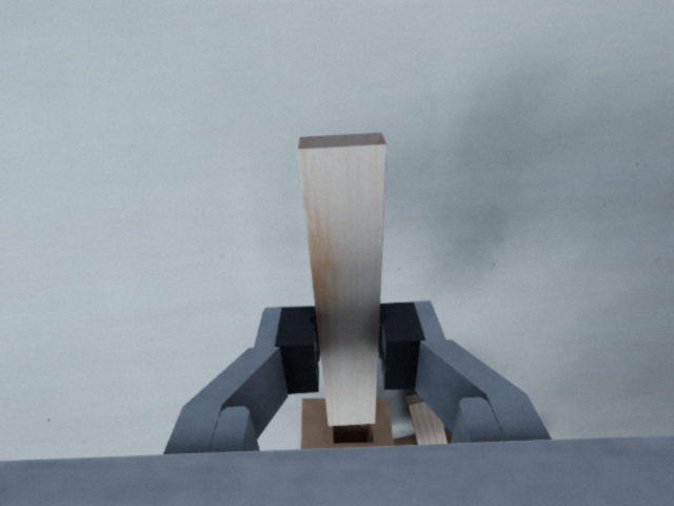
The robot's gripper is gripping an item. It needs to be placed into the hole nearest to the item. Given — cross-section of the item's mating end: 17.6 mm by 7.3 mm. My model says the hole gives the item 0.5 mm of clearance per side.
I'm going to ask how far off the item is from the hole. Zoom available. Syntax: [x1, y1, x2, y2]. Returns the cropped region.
[210, 256, 460, 506]
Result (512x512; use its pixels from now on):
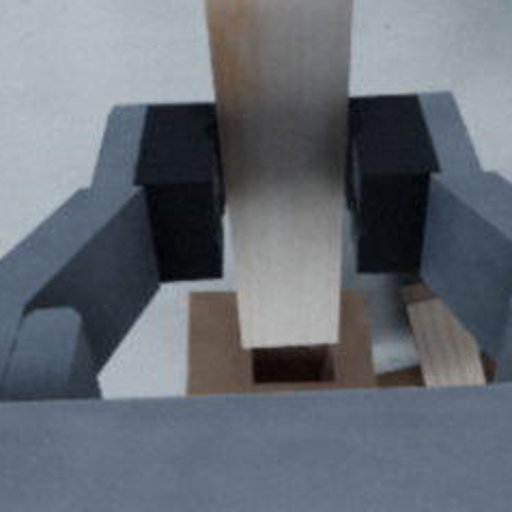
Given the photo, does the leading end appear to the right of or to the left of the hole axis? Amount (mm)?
left, 3 mm
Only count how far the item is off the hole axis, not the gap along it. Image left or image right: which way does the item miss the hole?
Image left
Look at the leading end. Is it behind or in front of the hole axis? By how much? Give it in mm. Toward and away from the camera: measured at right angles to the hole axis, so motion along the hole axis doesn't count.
in front, 7 mm
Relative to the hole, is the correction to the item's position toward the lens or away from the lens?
Away from the lens
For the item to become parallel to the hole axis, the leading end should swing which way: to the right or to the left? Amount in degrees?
left, 9°
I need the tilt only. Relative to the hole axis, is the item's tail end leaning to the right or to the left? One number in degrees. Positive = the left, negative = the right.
+9
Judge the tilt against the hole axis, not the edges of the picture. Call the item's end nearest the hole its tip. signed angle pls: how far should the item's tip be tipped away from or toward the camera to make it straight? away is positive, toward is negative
+6°
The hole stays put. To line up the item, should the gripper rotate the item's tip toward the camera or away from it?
Rotate the tip 6° away from the camera.
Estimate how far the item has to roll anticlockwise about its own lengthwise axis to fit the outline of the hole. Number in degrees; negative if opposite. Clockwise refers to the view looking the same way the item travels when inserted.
0
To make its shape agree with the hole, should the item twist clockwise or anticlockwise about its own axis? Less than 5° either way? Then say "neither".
neither
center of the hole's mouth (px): (293, 362)
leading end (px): (289, 327)
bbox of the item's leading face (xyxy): [241, 306, 338, 349]
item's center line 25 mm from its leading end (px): (286, 247)
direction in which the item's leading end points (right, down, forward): [0.04, 0.80, 0.60]
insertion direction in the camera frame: [-0.07, 0.70, 0.71]
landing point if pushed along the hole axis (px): (273, 389)
